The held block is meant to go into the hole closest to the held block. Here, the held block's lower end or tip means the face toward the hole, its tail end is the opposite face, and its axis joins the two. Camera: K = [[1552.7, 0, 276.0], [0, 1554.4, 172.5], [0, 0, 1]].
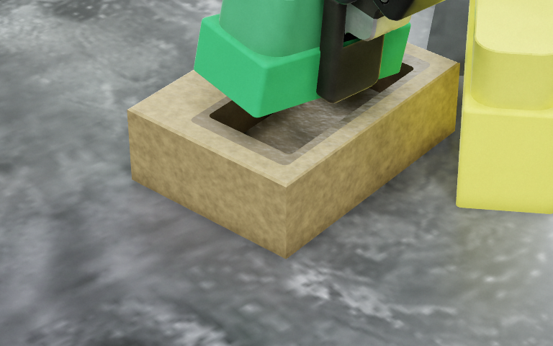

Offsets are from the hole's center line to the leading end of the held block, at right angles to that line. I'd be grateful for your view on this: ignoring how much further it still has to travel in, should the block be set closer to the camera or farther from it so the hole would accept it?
farther

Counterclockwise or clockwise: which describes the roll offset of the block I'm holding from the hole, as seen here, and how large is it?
Clockwise, 9°.

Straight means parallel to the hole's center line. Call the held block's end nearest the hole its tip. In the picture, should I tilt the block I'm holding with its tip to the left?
No

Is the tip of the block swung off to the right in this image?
No.

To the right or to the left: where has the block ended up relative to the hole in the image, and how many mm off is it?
To the left, 5 mm

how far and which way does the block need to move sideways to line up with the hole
5 mm right
